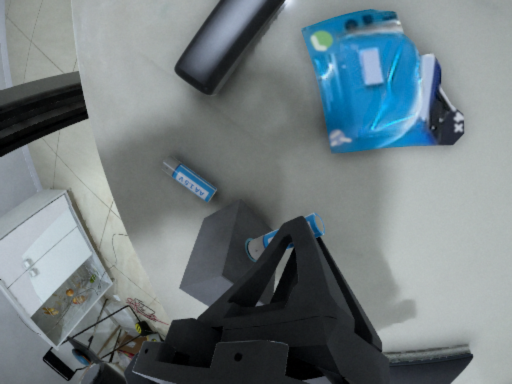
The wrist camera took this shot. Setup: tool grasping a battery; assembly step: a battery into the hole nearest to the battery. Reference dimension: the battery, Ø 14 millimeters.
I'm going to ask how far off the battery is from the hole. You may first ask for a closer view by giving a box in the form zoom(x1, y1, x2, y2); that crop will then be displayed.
zoom(200, 200, 300, 300)
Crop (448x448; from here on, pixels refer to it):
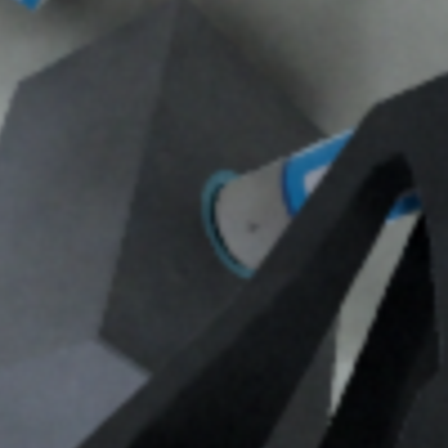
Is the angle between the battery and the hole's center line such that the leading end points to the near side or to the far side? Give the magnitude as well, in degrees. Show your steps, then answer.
If it were straight, the battery would be seen about 56° from end-on
It's seen about 54° from end-on
Its rear end leans 56 - 54 = 2° to the near side, so its leading end points to the far side
Answer: 2° to the far side
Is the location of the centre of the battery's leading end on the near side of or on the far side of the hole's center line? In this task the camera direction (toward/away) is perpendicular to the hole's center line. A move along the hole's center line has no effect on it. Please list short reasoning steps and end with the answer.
Leading end at (239, 228), hole at (239, 224)
Gap along the axis ≈ 6.1 mm
Pushed straight in, it lands at (208, 240)
Its miss has a component of 34.9 px to the near side
Scale that way ≈ 3.71 px/mm
Offset = 34.9 / 3.71 = 9.4 mm
Answer: near side
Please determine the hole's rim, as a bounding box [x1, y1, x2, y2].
[209, 181, 268, 268]
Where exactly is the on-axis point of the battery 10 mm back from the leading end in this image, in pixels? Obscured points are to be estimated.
(292, 207)
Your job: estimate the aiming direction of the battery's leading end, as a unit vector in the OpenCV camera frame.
[-0.76, 0.42, 0.49]
